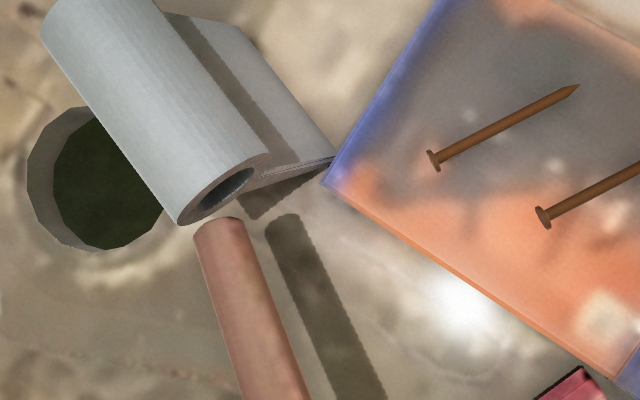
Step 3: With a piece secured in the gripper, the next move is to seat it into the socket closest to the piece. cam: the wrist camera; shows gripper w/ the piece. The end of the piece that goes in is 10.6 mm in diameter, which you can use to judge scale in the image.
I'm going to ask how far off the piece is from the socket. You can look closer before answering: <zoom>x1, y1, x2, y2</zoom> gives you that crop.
<zoom>130, 120, 410, 400</zoom>
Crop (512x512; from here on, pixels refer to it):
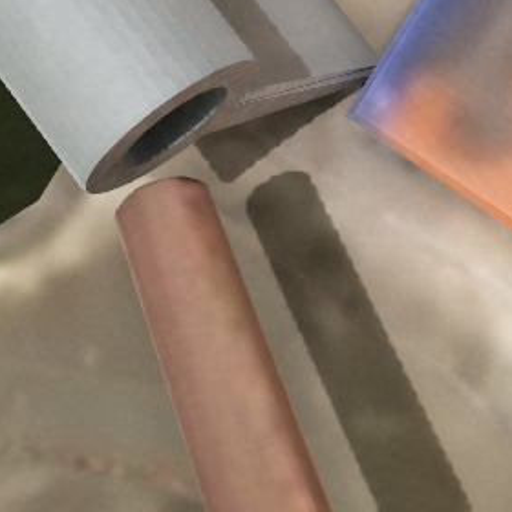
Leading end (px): x=159, y=195
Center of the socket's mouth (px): x=174, y=127
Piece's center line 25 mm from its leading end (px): x=240, y=428
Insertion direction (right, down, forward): [-0.61, -0.78, 0.14]
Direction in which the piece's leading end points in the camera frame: [-0.36, -0.85, 0.40]
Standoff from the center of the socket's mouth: 4.2 mm
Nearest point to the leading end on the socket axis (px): x=199, y=160
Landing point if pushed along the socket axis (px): x=134, y=162

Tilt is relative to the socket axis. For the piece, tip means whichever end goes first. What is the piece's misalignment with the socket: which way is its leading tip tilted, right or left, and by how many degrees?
Right, 16 degrees

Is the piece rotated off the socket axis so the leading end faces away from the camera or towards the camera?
Away

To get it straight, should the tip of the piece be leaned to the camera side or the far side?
Lean it 14° to the camera side.
